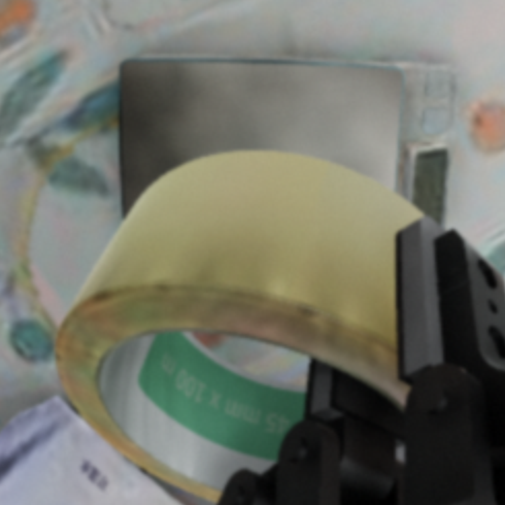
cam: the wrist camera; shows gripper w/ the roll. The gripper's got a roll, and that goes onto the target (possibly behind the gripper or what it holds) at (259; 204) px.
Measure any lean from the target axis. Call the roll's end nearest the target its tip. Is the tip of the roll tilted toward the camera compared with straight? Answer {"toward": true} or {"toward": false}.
{"toward": true}
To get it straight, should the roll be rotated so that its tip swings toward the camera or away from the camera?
Away from the camera
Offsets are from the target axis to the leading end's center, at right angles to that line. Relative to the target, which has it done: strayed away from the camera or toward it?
away
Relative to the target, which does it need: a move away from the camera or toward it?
toward
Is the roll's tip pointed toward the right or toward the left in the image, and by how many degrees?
Toward the right, 19°
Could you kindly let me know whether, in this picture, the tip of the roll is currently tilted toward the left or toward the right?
The tip is tilted toward the right.
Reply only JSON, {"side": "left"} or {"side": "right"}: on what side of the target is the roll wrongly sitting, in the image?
{"side": "right"}
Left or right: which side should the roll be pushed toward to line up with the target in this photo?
left
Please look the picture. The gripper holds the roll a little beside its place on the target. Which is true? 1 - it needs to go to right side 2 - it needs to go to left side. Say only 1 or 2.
2
